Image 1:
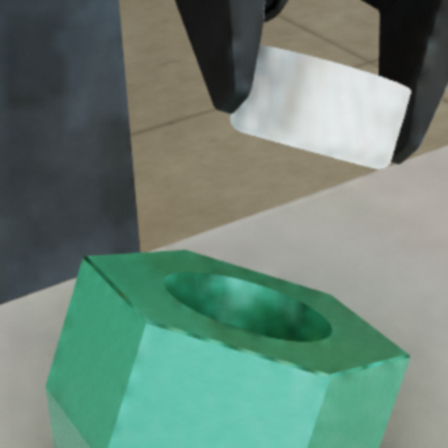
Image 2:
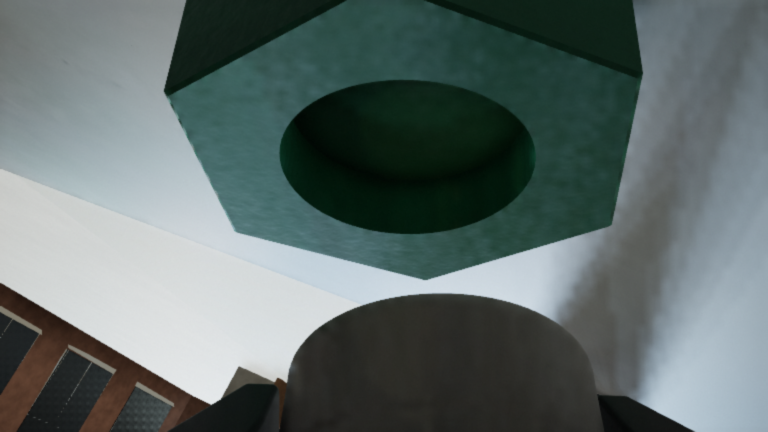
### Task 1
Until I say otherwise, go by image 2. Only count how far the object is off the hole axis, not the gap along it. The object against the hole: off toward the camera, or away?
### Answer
toward the camera
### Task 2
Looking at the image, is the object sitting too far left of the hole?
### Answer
No
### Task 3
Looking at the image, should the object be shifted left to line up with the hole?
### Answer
Yes
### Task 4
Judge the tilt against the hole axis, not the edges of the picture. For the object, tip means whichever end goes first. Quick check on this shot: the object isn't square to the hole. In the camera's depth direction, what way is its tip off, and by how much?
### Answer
Away from the camera, 8.8°
